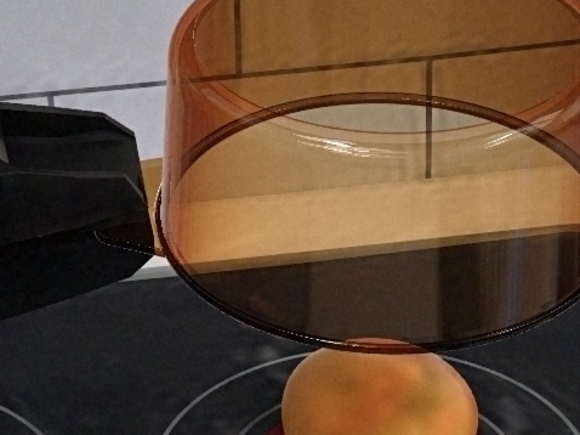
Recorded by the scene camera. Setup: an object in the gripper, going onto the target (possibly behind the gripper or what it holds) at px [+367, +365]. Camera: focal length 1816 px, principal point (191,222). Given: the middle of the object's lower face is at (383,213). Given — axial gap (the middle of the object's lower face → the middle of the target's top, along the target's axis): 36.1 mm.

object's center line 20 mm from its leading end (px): (386,121)
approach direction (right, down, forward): [0.05, 0.87, 0.49]
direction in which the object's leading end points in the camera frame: [0.03, 0.83, 0.56]
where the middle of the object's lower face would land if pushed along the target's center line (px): (384,375)
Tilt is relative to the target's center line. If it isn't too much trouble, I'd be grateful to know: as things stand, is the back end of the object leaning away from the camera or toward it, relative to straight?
Toward
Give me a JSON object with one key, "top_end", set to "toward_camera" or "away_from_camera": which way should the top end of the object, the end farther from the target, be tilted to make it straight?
{"top_end": "away_from_camera"}
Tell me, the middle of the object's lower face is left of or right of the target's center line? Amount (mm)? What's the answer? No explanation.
3 mm right
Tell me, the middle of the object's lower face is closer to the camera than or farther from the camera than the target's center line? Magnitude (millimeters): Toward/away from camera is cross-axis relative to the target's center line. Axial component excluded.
3 mm closer
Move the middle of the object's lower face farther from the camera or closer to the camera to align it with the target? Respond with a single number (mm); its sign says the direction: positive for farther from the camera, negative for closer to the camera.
3
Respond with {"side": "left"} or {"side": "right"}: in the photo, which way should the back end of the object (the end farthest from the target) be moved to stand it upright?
{"side": "left"}
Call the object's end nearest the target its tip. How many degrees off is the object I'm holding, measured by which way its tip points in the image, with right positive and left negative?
-2°
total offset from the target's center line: 5 mm
